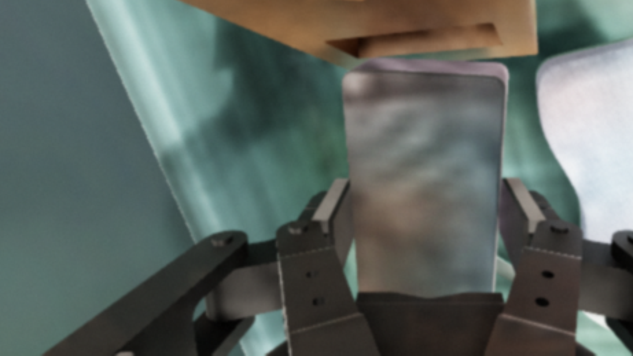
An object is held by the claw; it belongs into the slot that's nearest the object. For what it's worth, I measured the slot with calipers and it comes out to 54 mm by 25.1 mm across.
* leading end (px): (426, 66)
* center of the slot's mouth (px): (414, 43)
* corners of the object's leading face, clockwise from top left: (342, 71), (368, 56), (506, 62), (502, 79)
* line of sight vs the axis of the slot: 74 degrees
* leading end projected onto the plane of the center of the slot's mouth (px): (426, 44)
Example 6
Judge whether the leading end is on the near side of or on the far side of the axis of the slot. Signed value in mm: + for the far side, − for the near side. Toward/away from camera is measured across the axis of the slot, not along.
1.9
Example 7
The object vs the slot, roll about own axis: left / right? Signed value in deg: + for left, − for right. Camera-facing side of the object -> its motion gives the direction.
-3
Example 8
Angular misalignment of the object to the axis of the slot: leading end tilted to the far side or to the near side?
near side
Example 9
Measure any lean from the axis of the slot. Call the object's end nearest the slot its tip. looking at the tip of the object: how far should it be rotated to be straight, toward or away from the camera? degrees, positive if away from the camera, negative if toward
+26°
